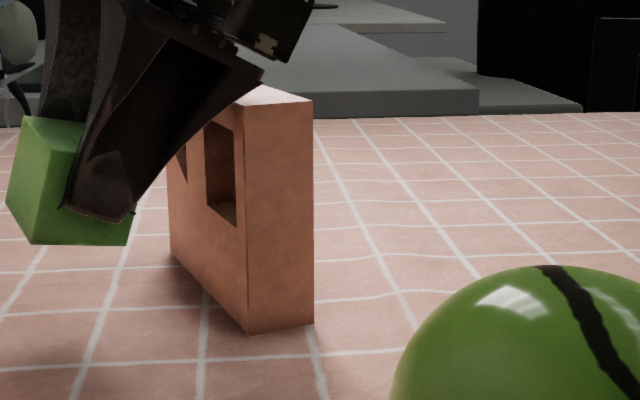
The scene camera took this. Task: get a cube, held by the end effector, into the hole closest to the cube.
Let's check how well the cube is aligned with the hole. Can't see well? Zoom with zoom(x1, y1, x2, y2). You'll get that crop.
zoom(0, 0, 310, 310)
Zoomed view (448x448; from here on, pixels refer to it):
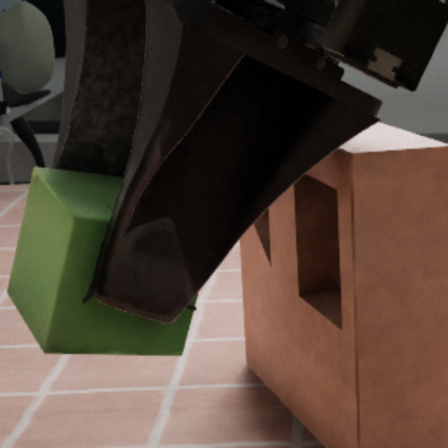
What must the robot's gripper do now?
Tilt the cube's tail end 10.8 deg down in the image and 13.5 deg away from the camera, pivoting on its leading end. Twist it 10.7 deg counterclockwise, as seen from its tail end. Move the cube 1.3 mm up in the image and 8.0 mm toward the camera. Then guide it straight in.
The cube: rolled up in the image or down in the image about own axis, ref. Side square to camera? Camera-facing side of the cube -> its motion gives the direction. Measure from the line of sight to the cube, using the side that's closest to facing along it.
Down
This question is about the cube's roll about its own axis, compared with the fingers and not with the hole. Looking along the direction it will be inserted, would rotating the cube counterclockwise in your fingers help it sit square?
Yes
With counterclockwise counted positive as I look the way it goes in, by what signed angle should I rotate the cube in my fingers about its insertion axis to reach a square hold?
3.6°
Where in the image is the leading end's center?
(174, 266)
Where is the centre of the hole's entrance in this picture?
(316, 246)
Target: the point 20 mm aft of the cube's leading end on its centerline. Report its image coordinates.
(98, 259)
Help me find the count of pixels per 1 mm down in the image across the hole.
3.8
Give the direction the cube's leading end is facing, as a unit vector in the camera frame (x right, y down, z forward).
[0.79, 0.08, 0.61]
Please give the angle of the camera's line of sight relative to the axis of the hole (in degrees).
72.2
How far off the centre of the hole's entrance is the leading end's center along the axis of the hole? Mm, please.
35.6 mm
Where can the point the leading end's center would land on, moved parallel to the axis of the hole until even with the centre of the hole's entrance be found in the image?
(308, 252)
